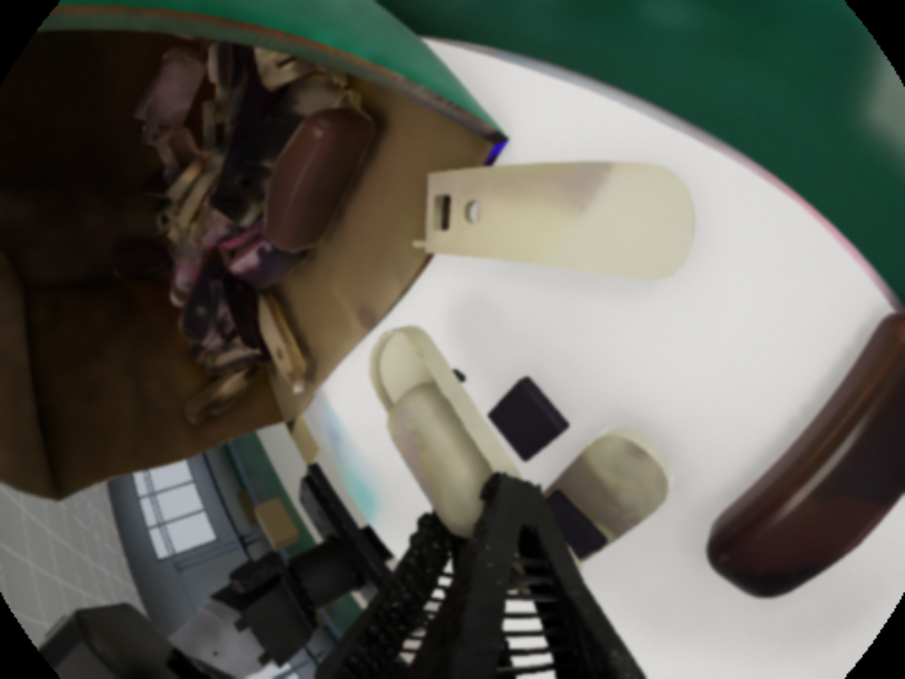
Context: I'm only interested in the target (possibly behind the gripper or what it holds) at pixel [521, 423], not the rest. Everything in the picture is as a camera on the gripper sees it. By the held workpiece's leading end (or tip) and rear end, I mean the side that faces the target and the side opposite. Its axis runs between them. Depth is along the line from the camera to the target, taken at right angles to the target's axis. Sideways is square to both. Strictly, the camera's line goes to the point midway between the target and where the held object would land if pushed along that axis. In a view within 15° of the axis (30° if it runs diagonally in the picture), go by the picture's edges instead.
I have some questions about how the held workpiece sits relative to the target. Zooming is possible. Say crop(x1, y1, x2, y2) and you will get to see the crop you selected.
crop(260, 200, 680, 620)
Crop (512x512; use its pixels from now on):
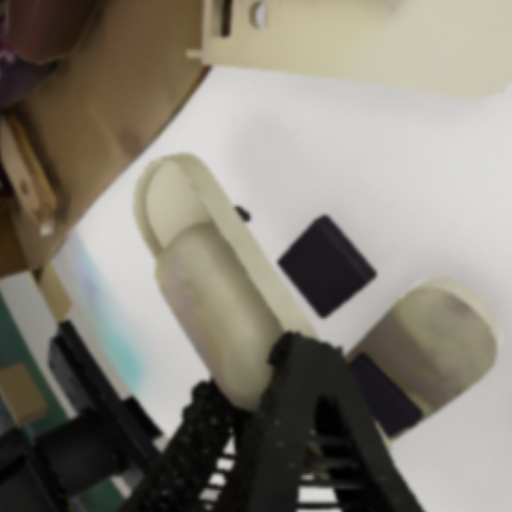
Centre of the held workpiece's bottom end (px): (261, 327)
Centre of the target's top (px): (318, 272)
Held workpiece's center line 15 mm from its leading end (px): (222, 353)
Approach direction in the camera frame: [0.68, -0.18, 0.71]
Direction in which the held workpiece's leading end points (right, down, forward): [0.68, -0.19, 0.71]
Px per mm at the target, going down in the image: 3.0
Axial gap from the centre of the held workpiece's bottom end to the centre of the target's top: 33.3 mm
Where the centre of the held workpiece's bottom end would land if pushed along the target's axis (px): (326, 282)
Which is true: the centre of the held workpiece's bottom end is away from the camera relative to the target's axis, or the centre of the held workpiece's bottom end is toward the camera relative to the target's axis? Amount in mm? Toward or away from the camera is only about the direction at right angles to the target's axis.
Toward, 0.3 mm
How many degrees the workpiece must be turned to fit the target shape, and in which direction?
7° counterclockwise
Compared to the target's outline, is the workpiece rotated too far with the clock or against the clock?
with
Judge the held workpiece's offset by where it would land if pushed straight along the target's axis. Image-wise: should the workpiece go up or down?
Up
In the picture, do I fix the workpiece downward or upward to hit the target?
Fix it upward in the picture.
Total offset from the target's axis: 4.2 mm
